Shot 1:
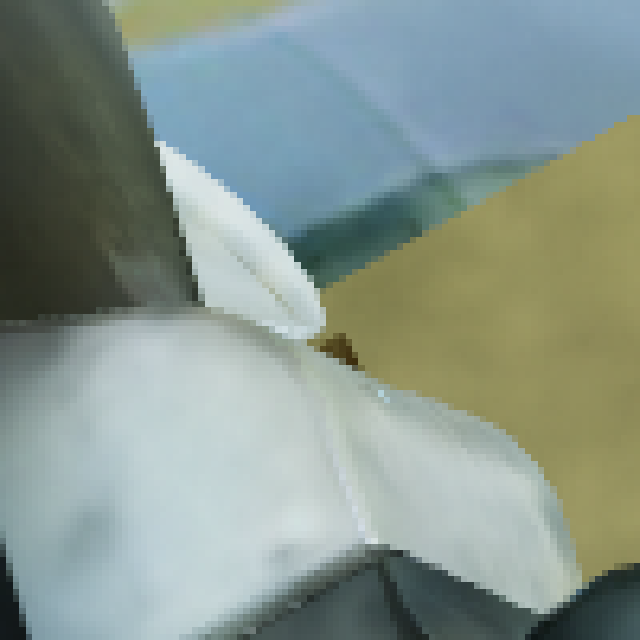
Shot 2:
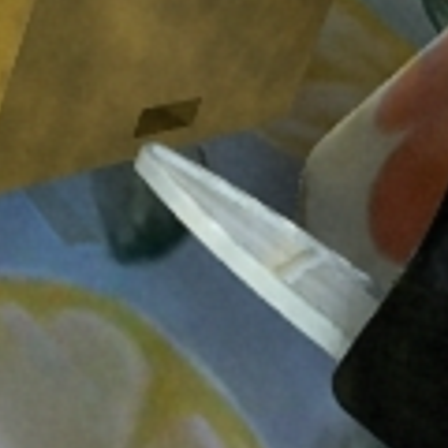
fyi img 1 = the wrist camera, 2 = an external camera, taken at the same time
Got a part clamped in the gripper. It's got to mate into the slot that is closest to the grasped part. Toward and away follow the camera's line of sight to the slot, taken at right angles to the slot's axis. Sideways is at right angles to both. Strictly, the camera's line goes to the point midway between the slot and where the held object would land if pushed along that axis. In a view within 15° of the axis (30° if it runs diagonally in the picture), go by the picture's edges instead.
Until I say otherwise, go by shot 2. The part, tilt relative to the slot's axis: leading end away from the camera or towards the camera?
towards
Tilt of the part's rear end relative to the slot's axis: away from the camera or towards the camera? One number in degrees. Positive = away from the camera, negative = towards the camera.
5.4
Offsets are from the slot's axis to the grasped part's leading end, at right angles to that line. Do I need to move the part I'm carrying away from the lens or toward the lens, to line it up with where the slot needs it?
I need to move it away from the lens.
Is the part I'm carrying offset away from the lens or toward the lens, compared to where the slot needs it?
It's offset toward the lens.
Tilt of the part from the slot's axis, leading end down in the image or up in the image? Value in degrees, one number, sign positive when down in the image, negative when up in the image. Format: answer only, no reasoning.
-2.0
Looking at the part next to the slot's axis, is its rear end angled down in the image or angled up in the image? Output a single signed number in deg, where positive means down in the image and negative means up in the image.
2.0
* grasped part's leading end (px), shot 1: (302, 320)
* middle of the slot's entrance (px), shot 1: (270, 406)
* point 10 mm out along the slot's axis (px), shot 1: (179, 373)
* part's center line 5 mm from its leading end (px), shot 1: (252, 298)
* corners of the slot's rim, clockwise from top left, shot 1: (175, 422), (345, 330), (368, 390), (196, 481)
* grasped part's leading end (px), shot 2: (141, 151)
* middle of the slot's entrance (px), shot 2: (168, 117)
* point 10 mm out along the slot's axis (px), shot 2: (234, 163)
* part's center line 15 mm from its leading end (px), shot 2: (245, 232)
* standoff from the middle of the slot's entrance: 1 mm
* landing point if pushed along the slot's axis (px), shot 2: (137, 148)
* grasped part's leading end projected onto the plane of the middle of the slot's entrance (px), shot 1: (307, 322)
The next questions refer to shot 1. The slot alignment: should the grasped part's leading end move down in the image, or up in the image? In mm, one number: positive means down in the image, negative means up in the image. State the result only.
5
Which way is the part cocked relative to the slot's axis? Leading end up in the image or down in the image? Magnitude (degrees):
0.1° down
